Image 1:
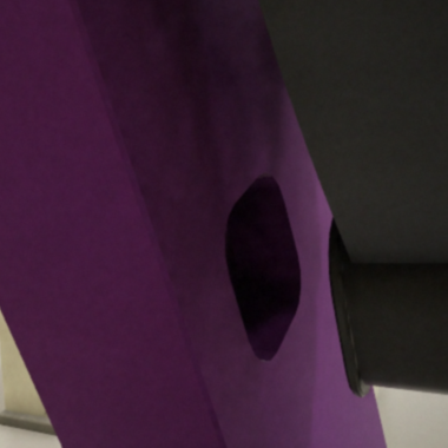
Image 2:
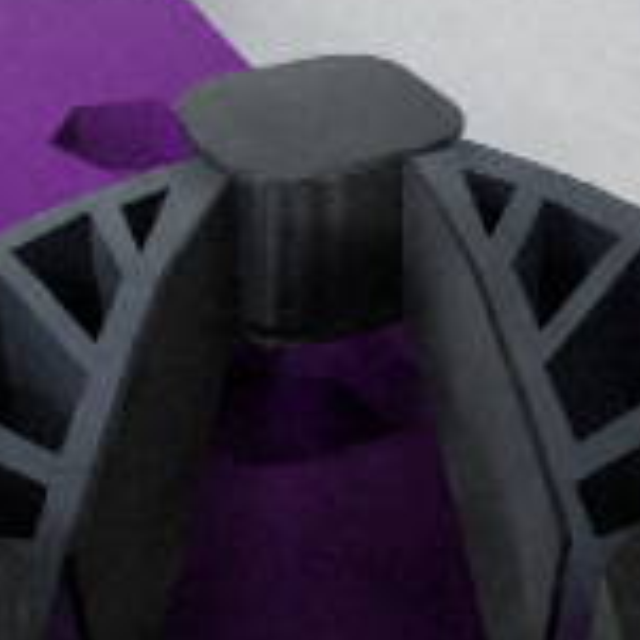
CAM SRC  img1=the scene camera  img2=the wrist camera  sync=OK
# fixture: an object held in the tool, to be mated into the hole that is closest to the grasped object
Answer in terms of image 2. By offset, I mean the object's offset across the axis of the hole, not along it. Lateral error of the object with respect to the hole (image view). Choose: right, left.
Right
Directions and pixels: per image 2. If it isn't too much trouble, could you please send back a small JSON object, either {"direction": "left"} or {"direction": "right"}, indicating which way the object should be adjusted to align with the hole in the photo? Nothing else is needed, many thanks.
{"direction": "left"}
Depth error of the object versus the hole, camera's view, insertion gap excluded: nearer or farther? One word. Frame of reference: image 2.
farther
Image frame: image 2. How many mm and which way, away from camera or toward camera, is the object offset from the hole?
2.8 mm away from the camera.
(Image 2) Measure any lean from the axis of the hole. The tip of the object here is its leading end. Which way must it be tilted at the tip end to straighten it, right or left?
left
